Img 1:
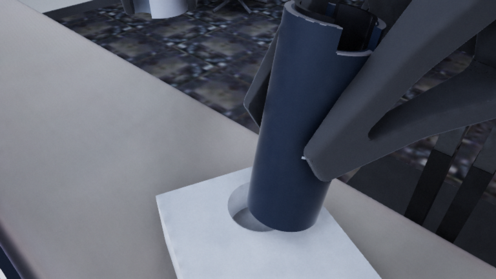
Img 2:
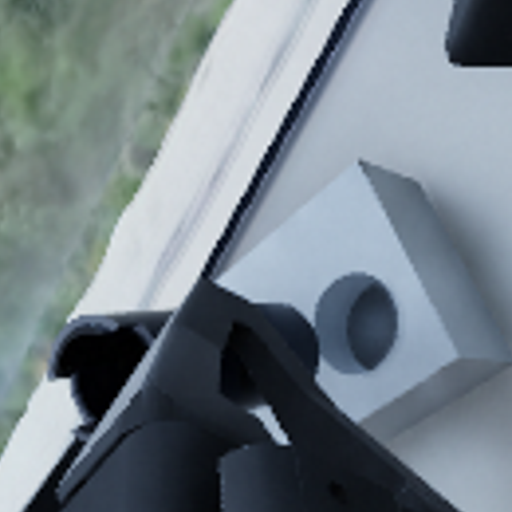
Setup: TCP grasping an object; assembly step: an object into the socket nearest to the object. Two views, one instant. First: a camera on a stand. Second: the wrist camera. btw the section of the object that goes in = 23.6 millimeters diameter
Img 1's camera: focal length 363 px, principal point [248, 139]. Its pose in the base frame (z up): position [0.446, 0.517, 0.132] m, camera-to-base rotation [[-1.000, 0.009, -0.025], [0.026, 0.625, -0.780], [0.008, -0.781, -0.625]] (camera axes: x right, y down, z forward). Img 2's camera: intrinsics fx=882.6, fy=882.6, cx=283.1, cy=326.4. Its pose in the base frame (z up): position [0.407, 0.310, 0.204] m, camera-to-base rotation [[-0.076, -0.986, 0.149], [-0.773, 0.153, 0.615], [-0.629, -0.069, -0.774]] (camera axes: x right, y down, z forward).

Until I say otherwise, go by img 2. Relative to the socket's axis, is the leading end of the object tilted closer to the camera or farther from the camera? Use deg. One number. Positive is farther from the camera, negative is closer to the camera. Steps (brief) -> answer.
If it were straight, the object would be seen about 39° from end-on
It's seen about 33° from end-on
Its back end leans 39 - 33 = 6° closer to the camera, so its leading end points farther from the camera
Final answer: 6

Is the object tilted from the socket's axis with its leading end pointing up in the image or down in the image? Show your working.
Leading end at [278, 352]
50 mm back along its center line: [134, 374]
If it were straight, that would be at [113, 340]
The difference has a component of 31.0 px down in the image
At about 5.26 px/mm, that's 31.0 / 5.26 = 5.9 mm
Its back end leans asin(5.9 / 50) = 7° that way, so its leading end points up in the image
Final answer: Up

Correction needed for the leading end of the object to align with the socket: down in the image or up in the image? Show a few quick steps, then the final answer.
Leading end at [278, 352], socket at [354, 323]
Gap along the axis ≈ 13.9 mm
Pushed straight in, it lands at [313, 354]
Its miss has a component of 34.9 px down in the image
Scale that way ≈ 4.1 px/mm
Offset = 34.9 / 4.1 = 8.5 mm
Final answer: Up

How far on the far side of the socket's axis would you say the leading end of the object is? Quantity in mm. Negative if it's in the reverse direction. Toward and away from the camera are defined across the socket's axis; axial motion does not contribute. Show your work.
Img 2: leading end at [278, 352], socket at [354, 323]
Img 1: leading end at [282, 205], socket at [260, 204]
Let g be the gap along the axis, d the offset away from img 2's camera, and s the offset downward in img 2
s ≈ 8.5 mm
In img 2 it looks 16.8 mm out along the axis: 0.57 g + 0.82 d - 0.03 s = 16.8
In img 1 it looks 0.0 mm out along the axis: 0.66 g - 0.75 d - 0.1 s = 0.0
Solving: g = 13.9 mm, d = 11.1 mm
Final answer: 11.1
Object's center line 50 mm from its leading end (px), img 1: [322, 57]
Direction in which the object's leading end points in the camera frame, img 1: [-0.15, 0.83, 0.54]
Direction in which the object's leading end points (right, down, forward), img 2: [0.54, -0.06, 0.84]
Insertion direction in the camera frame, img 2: [0.63, 0.07, 0.77]
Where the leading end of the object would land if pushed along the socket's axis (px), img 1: [279, 232]

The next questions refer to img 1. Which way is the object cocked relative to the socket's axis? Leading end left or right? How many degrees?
Left, 7°

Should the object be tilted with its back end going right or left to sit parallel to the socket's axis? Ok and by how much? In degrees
Left, 7°

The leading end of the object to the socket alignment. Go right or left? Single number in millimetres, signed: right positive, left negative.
-7.4

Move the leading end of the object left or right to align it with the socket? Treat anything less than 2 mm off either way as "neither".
Left
